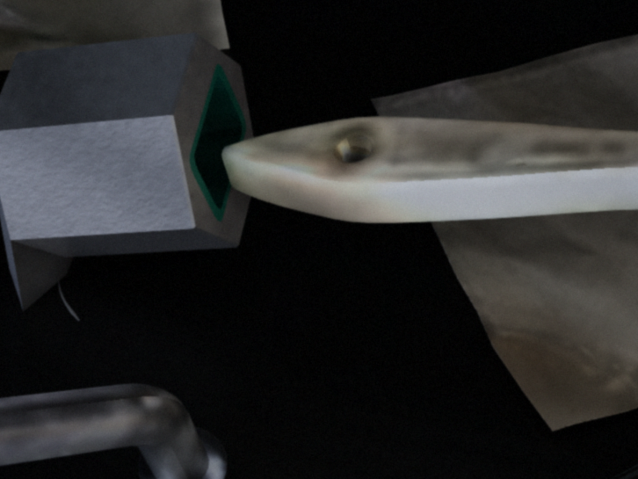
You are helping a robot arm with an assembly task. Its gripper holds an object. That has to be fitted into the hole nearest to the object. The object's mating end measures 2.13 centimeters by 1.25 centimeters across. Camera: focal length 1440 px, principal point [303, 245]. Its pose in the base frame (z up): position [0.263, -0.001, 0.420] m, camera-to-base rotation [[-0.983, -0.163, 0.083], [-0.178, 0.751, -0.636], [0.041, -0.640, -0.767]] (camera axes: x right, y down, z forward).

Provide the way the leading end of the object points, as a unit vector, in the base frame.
[0.97, -0.02, -0.25]
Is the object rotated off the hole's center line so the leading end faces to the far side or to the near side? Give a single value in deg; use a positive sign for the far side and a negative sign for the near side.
-2.4
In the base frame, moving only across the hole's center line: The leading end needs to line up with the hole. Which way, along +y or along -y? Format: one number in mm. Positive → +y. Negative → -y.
-7.2
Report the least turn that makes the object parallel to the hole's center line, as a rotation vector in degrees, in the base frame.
[0, 5, 1]
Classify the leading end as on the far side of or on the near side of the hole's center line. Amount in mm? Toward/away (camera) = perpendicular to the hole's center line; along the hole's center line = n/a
Near side, 4.5 mm
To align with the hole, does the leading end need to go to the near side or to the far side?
Far side
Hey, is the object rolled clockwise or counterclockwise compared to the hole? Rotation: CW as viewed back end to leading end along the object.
Clockwise
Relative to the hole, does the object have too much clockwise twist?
Yes.
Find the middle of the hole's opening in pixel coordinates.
[219, 142]
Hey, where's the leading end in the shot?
[227, 168]
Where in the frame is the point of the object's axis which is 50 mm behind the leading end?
[456, 168]
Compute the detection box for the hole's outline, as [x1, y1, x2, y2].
[192, 71, 243, 213]
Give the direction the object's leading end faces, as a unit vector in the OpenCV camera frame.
[-0.96, -0.02, 0.28]
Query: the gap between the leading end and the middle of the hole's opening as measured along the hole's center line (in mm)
3.2 mm
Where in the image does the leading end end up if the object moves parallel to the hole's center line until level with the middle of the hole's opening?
[213, 169]
